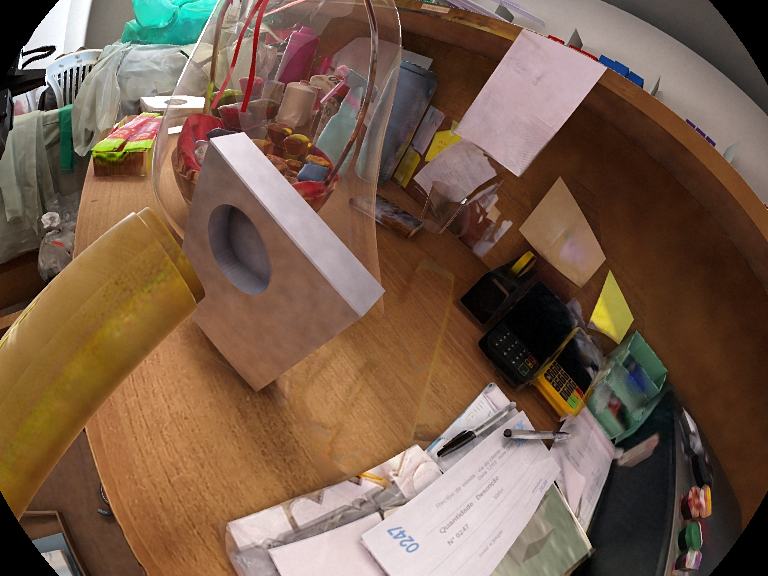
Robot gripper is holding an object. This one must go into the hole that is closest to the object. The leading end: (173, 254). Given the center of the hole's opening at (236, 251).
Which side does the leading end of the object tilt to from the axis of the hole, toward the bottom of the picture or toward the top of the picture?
Up

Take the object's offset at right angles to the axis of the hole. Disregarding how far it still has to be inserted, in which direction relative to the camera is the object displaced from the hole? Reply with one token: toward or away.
toward

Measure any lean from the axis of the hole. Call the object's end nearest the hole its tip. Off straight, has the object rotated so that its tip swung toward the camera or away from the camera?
Toward the camera

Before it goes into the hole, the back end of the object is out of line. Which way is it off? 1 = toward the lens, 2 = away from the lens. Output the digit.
2
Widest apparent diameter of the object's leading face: 107 px
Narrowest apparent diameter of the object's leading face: 16 px
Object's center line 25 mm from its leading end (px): (122, 297)
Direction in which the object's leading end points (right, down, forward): [0.54, -0.62, 0.57]

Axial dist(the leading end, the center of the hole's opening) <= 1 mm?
No
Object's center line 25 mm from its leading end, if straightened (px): (116, 286)
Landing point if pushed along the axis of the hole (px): (241, 220)
